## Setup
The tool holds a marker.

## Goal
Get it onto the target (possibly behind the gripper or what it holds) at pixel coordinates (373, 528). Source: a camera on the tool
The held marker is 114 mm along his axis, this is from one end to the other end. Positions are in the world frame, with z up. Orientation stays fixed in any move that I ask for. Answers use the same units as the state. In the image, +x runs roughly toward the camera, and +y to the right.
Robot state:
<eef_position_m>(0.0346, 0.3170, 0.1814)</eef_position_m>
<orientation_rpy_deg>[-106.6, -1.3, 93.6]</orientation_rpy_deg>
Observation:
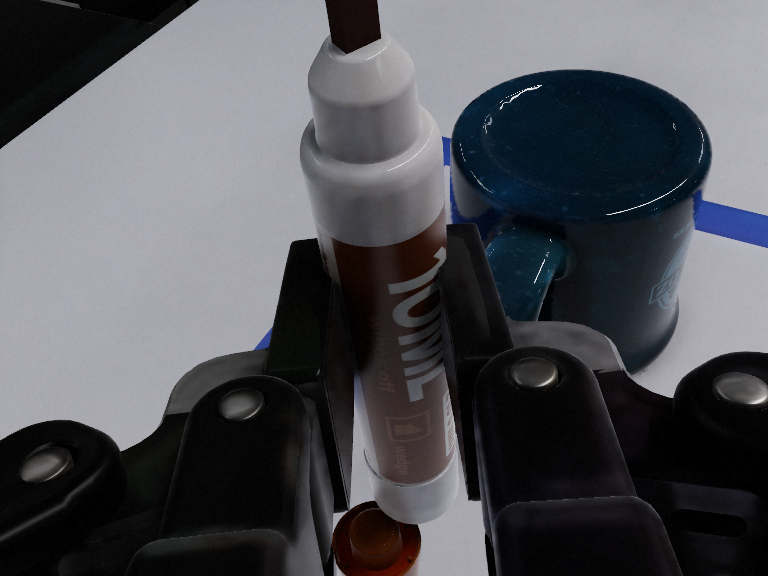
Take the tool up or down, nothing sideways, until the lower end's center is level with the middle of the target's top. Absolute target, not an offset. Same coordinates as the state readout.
(0.0346, 0.3170, 0.1776)
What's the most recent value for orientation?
[-106.6, -1.3, 93.6]
